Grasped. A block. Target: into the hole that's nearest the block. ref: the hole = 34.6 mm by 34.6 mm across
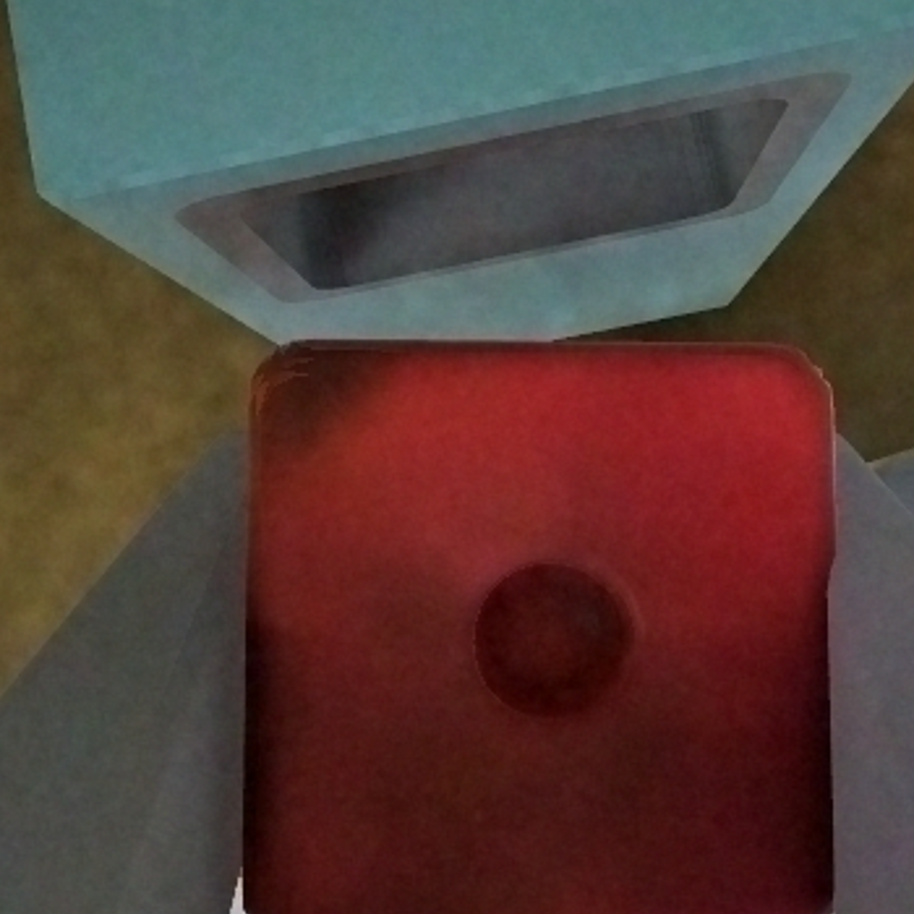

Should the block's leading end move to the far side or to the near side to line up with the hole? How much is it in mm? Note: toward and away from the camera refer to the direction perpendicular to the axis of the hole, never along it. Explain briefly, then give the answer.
Leading end at [514, 361], hole at [517, 209]
Gap along the axis ≈ 11.2 mm
Pushed straight in, it lands at [482, 201]
Its miss has a component of 14.8 px to the near side
Scale that way ≈ 3.01 px/mm
Offset = 14.8 / 3.01 = 4.9 mm
Answer: Far side, 4.9 mm

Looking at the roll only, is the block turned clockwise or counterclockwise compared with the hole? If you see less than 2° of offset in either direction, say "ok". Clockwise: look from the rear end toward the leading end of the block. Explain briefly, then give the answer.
Across its leading end, its midline runs from [267, 359] to [755, 363]
Matched to the hole, that would run from [271, 362] to [762, 360]
So it's rolled about 8° clockwise
Answer: Clockwise

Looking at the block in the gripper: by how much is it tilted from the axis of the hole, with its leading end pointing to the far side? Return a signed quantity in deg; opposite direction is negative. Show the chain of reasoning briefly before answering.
If it were straight, the block would be seen about 84° from end-on
It's seen about 85° from end-on
Its rear end leans 85 - 84 = 1° to the far side, so its leading end points to the near side
Answer: -1

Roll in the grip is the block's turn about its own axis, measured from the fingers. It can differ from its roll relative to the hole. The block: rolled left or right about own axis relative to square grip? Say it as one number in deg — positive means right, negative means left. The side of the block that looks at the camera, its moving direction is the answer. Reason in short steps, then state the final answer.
Across its leading end, its midline runs from [267, 359] to [755, 363]
Square in the fingers, that would run from [271, 362] to [762, 360]
So it's rolled about 7° right
Answer: 7

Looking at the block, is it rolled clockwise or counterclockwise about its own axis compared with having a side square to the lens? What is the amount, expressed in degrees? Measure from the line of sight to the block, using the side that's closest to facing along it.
Clockwise, 7°

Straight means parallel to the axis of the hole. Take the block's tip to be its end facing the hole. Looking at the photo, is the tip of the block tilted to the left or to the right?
To the right.

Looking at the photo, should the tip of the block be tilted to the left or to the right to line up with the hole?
To the left.

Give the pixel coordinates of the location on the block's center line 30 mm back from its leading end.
[516, 820]

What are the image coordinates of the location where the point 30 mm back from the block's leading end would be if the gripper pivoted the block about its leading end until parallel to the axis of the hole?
[605, 815]

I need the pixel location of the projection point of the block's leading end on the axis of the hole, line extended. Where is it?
[548, 362]
